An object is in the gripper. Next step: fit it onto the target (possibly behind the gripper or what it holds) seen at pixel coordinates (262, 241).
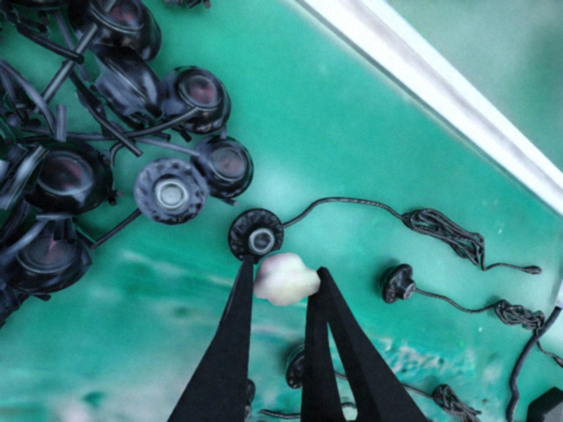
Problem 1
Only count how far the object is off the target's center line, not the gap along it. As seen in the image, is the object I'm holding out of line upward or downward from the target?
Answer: downward
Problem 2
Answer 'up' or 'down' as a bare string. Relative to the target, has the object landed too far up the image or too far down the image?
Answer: down
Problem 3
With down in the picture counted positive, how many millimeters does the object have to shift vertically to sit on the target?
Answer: -2 mm
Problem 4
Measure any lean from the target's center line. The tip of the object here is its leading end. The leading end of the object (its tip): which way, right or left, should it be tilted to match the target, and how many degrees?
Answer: Left, 12°
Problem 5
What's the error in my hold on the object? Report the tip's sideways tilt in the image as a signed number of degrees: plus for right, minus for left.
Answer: 12°
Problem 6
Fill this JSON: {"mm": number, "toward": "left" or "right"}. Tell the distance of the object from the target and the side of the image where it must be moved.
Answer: {"mm": 5, "toward": "right"}
